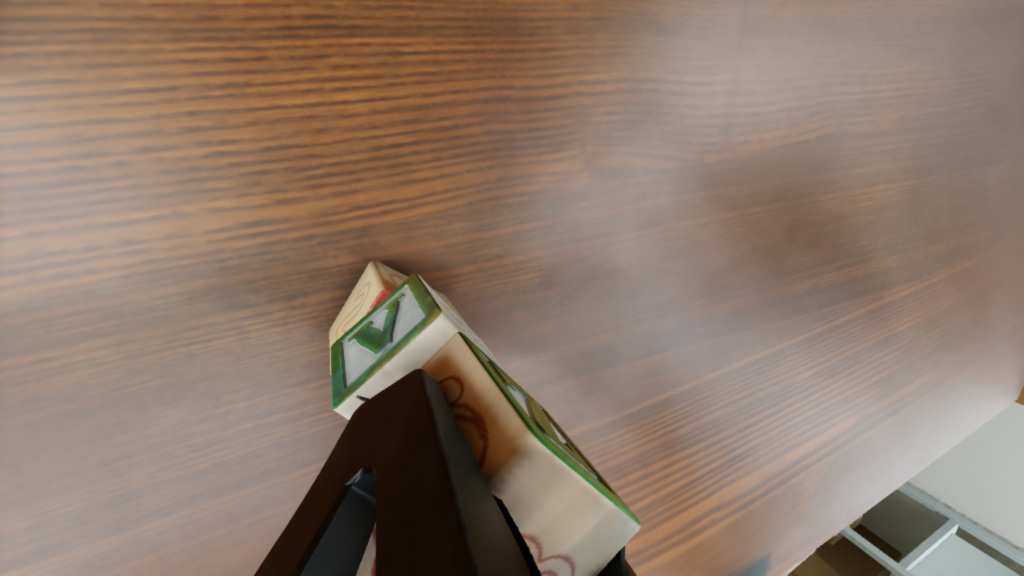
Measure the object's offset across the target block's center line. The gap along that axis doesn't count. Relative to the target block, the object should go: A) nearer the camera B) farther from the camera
B

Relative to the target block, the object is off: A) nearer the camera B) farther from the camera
A

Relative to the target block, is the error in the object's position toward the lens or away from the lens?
Toward the lens

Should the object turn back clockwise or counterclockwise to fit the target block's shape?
clockwise

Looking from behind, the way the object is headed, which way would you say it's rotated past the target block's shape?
Counterclockwise.
